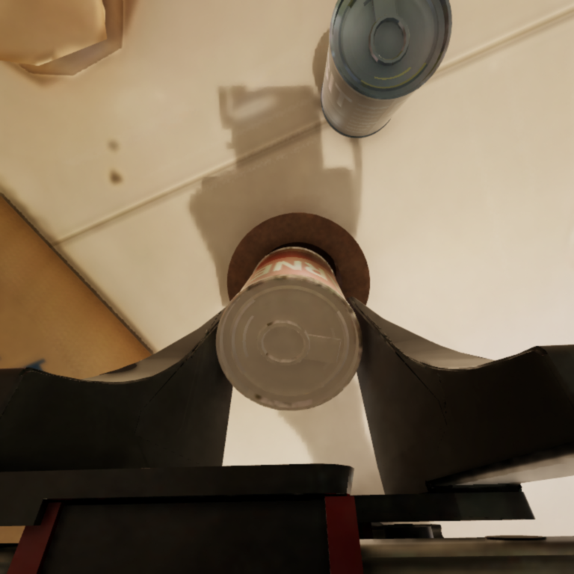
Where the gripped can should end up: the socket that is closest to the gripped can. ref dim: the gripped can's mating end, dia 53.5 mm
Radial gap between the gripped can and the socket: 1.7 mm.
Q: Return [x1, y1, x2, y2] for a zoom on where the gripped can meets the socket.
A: [170, 210, 370, 410]
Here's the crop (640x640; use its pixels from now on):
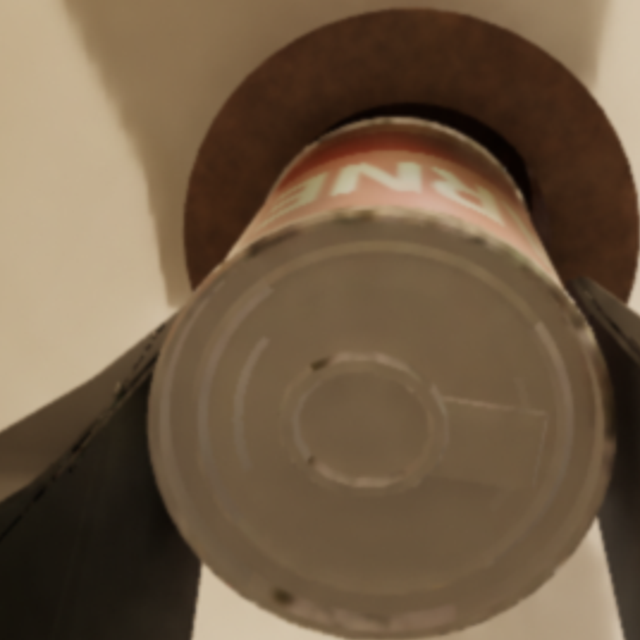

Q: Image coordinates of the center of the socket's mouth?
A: (409, 244)

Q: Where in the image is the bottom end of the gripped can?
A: (394, 256)

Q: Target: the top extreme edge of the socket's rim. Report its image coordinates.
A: (410, 102)

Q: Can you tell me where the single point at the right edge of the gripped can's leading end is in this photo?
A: (534, 257)

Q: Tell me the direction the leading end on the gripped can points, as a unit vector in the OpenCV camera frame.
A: [0.04, -0.25, 0.97]

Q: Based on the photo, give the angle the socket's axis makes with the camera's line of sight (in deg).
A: 14

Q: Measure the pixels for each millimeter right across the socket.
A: 4.9

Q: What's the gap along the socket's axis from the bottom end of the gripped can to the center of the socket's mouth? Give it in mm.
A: Hard to tell from nearly end-on: roughly 8 to 28 mm. A side view would help.

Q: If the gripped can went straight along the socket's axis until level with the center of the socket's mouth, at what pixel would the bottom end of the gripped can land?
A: (396, 243)

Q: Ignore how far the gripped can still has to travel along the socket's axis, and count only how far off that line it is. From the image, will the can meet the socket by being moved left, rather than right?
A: No

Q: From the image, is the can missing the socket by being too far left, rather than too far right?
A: Yes

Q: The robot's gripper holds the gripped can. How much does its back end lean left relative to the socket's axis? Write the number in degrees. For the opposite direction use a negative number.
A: -1
